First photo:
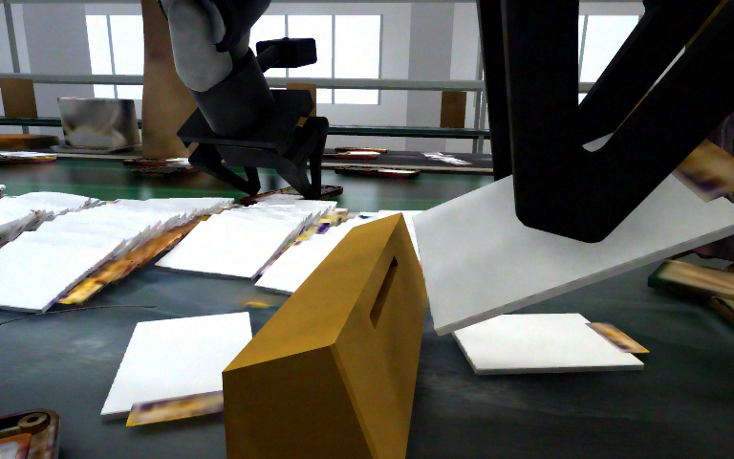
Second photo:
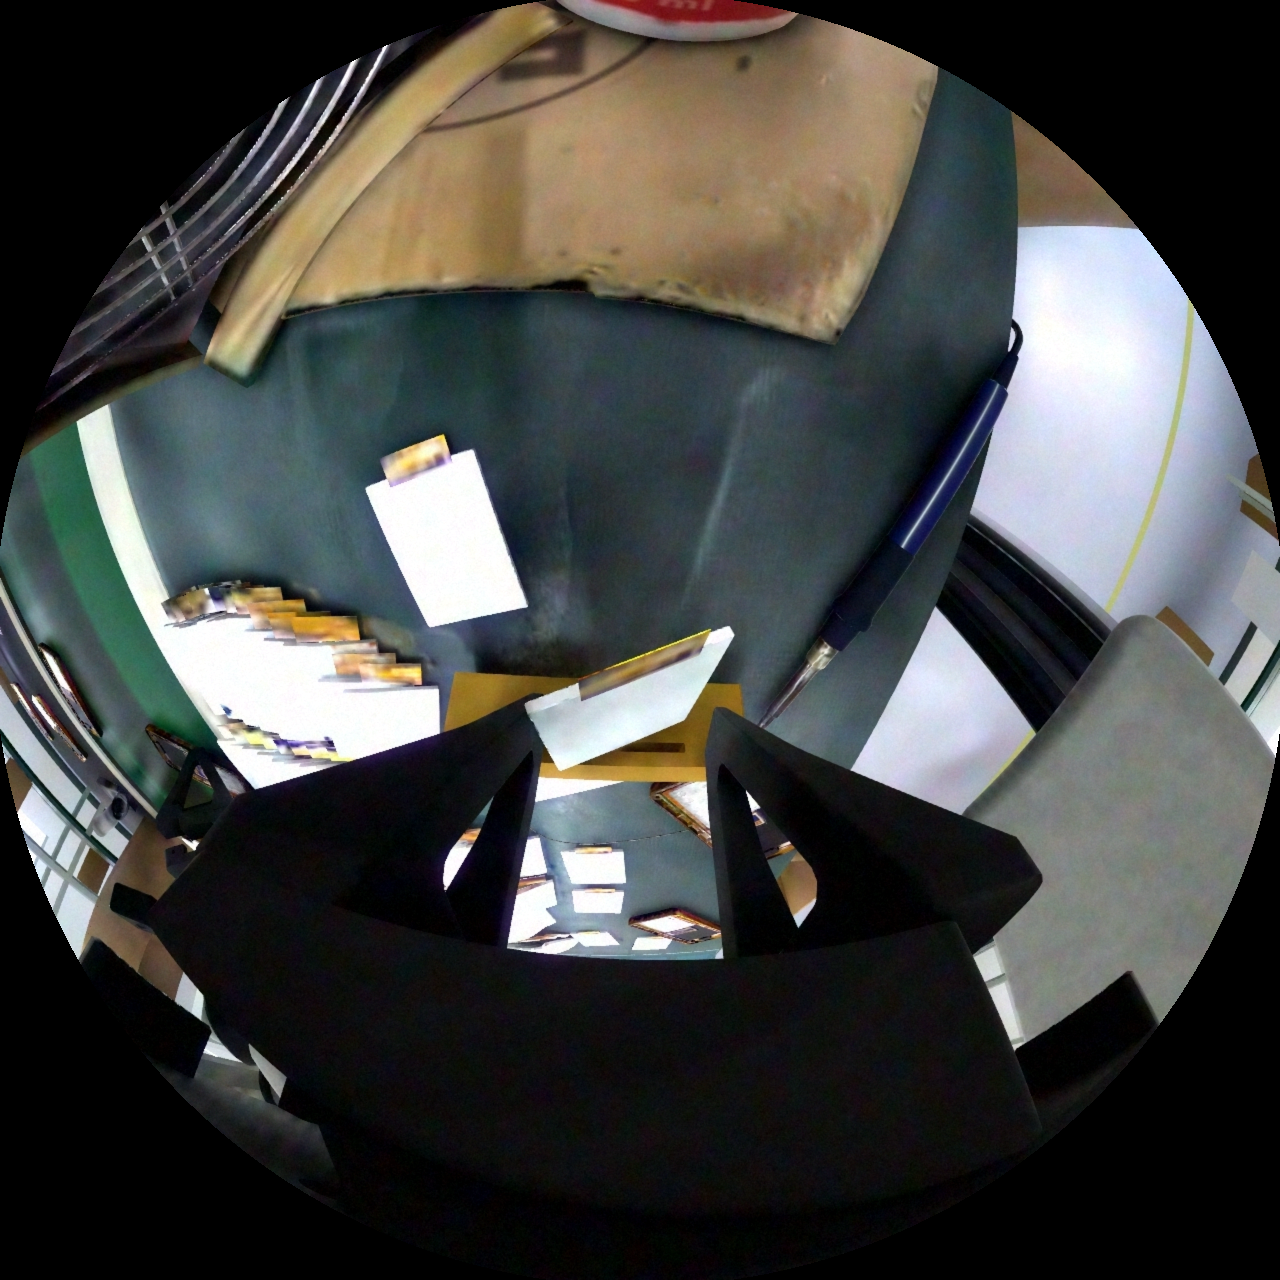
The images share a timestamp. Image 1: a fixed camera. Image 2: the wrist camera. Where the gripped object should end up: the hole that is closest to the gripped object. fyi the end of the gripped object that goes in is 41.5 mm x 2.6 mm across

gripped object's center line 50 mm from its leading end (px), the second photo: (635, 685)

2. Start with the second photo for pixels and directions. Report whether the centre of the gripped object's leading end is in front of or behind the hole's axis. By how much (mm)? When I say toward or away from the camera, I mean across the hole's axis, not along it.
in front, 2 mm

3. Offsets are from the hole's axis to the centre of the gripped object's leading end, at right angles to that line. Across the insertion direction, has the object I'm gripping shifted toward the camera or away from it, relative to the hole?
It has shifted toward the camera.
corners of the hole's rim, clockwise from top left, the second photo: (555, 738), (685, 742), (685, 752), (554, 748)
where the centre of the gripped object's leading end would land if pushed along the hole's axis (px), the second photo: (620, 752)
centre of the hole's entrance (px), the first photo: (386, 285)

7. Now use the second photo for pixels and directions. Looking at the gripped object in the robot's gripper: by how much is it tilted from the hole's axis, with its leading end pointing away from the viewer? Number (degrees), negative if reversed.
6

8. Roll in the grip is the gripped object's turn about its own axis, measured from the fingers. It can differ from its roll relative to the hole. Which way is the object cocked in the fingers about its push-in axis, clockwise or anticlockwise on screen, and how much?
anticlockwise, 27°

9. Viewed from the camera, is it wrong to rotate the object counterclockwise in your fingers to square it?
Yes
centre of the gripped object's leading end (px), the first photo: (422, 268)
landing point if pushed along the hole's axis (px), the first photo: (383, 278)

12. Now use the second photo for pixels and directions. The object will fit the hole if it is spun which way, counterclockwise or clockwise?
clockwise

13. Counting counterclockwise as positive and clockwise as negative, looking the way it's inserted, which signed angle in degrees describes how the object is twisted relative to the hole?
24°
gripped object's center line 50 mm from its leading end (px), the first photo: (641, 182)
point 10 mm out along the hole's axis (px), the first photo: (425, 275)
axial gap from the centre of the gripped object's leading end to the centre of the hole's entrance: 10 mm
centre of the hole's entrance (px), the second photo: (620, 746)
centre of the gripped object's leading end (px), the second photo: (622, 742)
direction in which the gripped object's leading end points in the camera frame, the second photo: [-0.09, 0.44, 0.89]
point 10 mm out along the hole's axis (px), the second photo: (622, 736)

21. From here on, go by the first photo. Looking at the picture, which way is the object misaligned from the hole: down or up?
Up

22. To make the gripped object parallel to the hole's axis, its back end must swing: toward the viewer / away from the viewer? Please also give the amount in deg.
away, 1 degree

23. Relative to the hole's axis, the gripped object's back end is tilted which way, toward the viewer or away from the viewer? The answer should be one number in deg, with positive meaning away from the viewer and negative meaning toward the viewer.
-1
